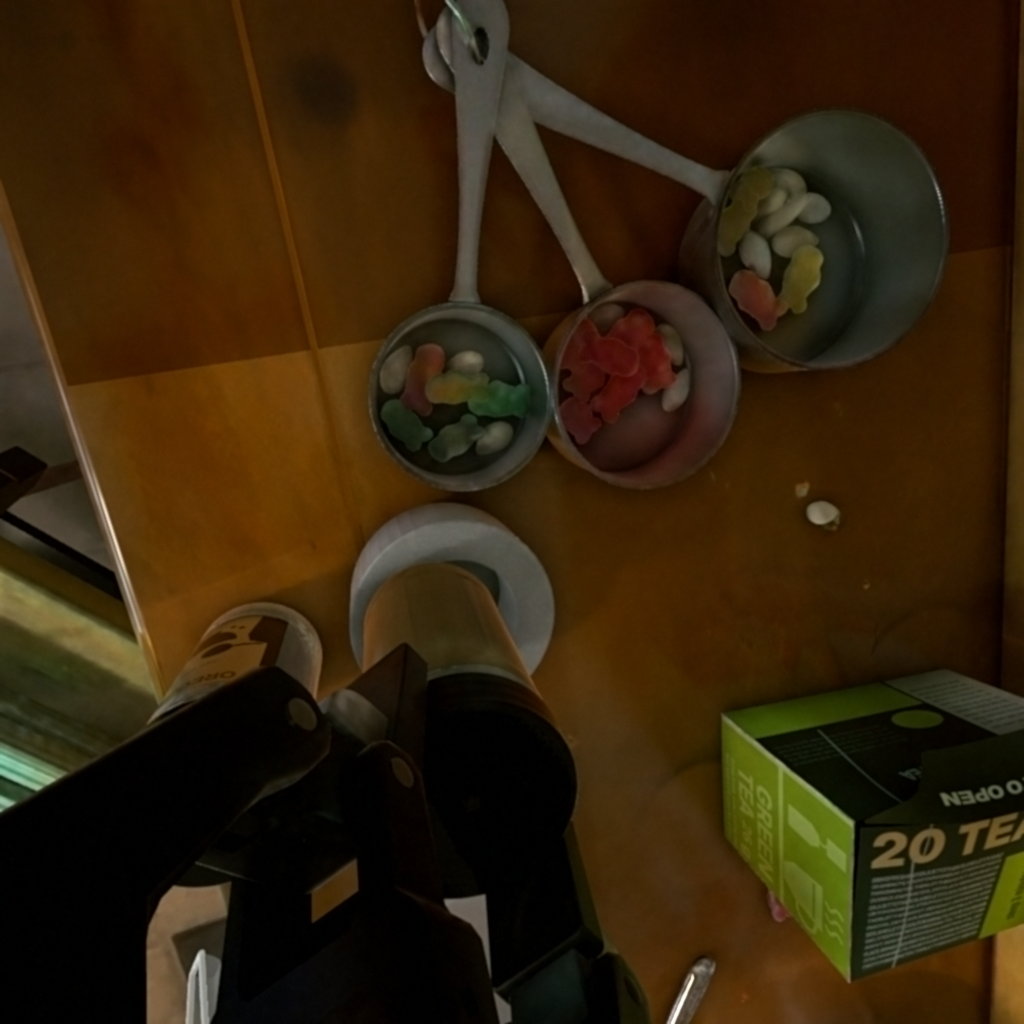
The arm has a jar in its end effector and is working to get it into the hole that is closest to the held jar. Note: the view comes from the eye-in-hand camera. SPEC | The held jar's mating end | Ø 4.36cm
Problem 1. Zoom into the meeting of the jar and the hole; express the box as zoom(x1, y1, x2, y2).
zoom(190, 460, 620, 890)
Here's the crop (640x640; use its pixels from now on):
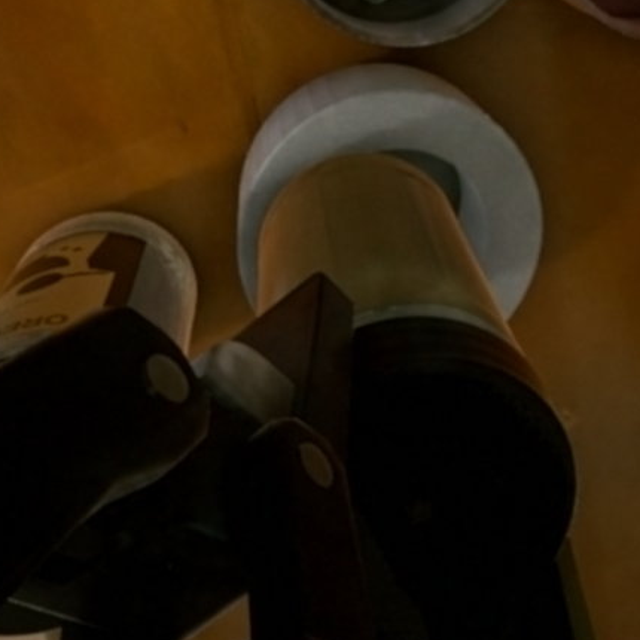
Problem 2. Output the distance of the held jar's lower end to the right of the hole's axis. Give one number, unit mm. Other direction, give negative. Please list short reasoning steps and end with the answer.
Leading end at (359, 241), hole at (396, 240)
Gap along the axis ≈ 4.8 mm
Pushed straight in, it lands at (356, 234)
Its miss has a component of 35.0 px left
Scale that way ≈ 4.38 px/mm
Offset = 35.0 / 4.38 = 8.0 mm
Final answer: -8.0
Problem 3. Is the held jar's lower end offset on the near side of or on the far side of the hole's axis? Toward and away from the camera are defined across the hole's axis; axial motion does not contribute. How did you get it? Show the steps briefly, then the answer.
Leading end at (359, 241), hole at (396, 240)
Gap along the axis ≈ 4.8 mm
Pushed straight in, it lands at (356, 234)
Its miss has a component of 20.1 px to the near side
Scale that way ≈ 4.04 px/mm
Offset = 20.1 / 4.04 = 5.0 mm
Final answer: near side
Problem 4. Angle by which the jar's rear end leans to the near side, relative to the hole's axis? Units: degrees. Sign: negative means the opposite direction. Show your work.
If it were straight, the jar would be seen about 22° from end-on
It's seen about 24° from end-on
Its rear end leans 24 - 22 = 2° to the far side, so its leading end points to the near side
Final answer: -2
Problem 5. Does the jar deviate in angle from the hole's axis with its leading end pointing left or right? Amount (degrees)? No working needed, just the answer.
right, 2°
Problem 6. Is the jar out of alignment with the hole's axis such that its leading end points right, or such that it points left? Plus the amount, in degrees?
right, 2°
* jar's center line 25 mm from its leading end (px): (370, 292)
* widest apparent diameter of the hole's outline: 193 px
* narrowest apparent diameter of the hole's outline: 176 px
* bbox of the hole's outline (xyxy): [299, 148, 487, 329]
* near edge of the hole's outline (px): (365, 154)
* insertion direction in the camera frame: [-0.24, -0.19, 0.95]
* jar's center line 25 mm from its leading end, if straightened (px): (372, 287)
